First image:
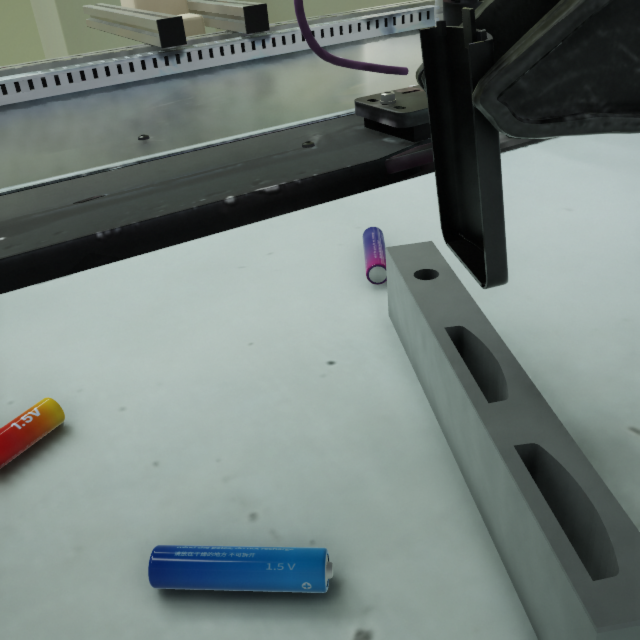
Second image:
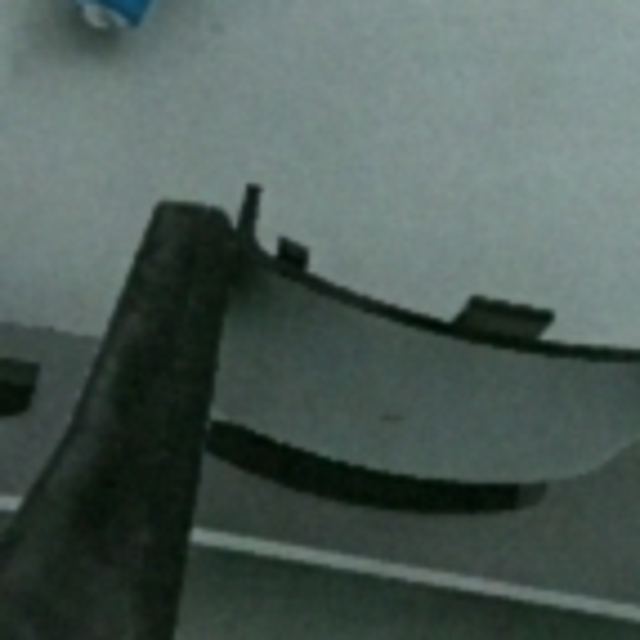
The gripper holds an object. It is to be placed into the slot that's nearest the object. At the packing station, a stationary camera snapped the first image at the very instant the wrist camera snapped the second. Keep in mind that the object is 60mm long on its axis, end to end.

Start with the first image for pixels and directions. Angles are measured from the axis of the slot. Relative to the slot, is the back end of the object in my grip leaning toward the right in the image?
No

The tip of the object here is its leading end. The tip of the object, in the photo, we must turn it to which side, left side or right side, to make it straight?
left

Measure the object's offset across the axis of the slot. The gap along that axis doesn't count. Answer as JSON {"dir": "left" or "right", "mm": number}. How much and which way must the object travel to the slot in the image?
{"dir": "right", "mm": 1}

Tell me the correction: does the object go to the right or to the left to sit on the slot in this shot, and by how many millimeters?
To the right, 1 millimeter

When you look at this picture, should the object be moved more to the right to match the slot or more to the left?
right
